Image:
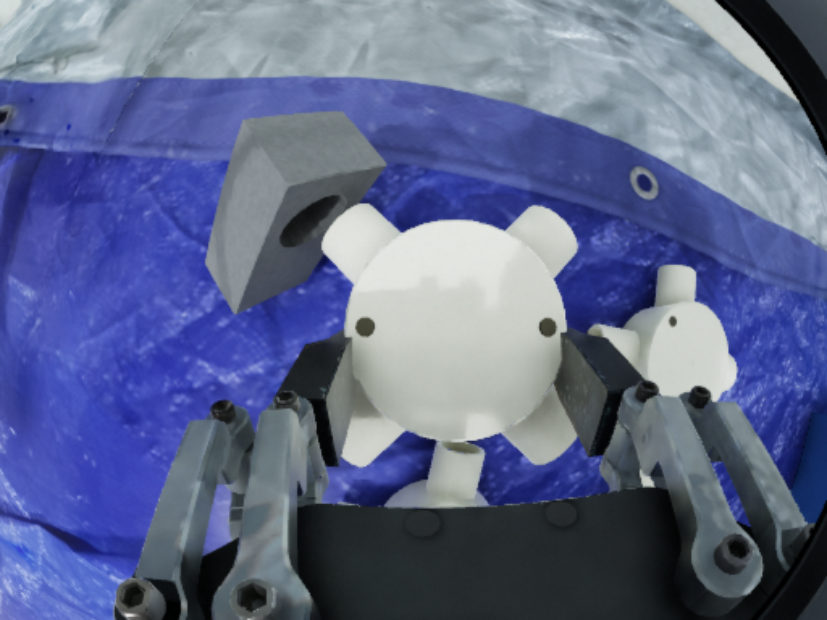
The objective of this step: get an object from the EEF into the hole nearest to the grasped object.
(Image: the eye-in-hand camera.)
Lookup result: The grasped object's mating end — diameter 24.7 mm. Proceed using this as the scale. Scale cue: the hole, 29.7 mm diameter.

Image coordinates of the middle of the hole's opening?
(313, 222)
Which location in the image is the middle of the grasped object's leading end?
(346, 228)
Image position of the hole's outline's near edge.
(303, 209)
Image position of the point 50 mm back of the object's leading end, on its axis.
(443, 323)
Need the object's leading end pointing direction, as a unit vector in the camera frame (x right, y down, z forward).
[-0.70, -0.70, 0.12]
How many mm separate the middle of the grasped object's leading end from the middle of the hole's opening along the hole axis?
9.4 mm
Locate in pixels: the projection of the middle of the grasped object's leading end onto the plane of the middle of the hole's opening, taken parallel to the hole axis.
(332, 209)
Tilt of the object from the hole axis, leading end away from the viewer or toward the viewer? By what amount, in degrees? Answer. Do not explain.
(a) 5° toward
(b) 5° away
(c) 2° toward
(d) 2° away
b
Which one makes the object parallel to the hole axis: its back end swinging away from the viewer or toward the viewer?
away
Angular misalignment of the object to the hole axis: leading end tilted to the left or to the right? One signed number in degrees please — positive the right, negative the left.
-8
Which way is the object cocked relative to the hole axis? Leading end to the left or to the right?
left
